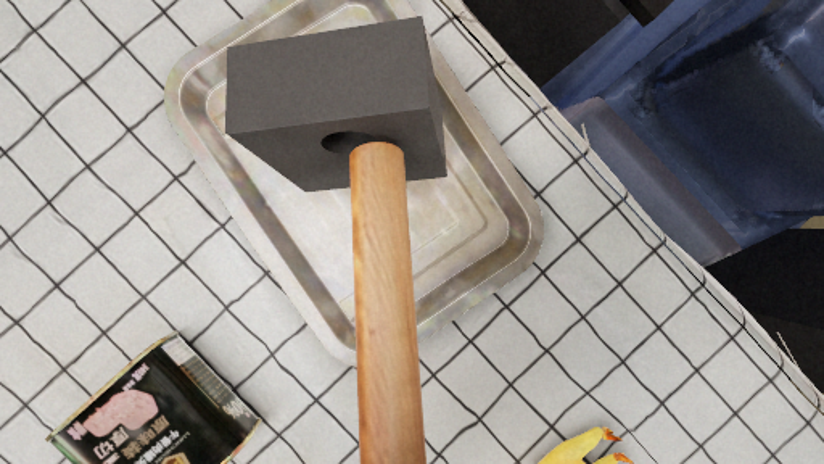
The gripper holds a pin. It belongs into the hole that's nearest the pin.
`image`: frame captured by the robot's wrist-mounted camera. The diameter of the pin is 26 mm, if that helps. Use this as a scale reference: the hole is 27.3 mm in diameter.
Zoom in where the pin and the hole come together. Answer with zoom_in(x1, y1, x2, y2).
zoom_in(310, 110, 560, 360)
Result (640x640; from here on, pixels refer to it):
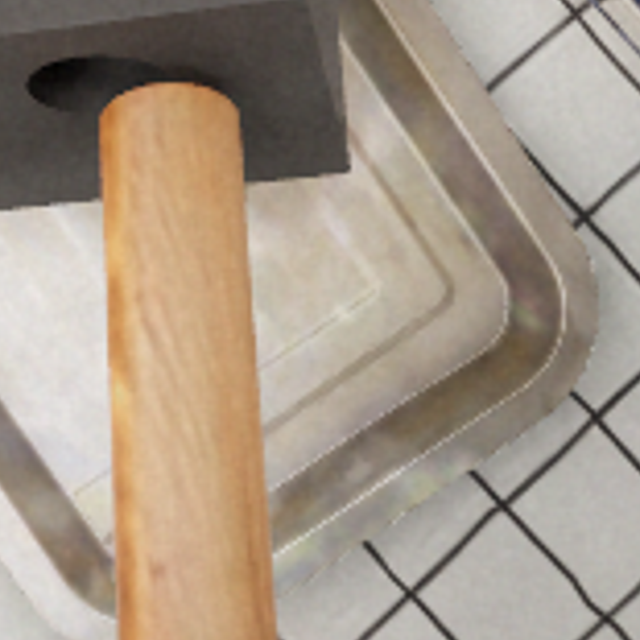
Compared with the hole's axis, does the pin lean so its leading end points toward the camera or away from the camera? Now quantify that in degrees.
Away, 9°
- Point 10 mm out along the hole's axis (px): (101, 136)
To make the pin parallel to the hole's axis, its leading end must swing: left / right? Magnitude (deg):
0°
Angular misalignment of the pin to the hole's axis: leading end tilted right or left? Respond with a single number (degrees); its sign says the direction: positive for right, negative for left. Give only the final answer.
0
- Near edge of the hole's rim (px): (96, 55)
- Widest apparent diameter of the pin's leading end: 139 px
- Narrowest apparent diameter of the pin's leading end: 71 px
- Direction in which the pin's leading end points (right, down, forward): [-0.07, -0.93, 0.35]
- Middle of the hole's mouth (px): (100, 86)
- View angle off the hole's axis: 67°
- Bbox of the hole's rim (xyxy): [26, 55, 172, 114]
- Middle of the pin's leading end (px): (169, 117)
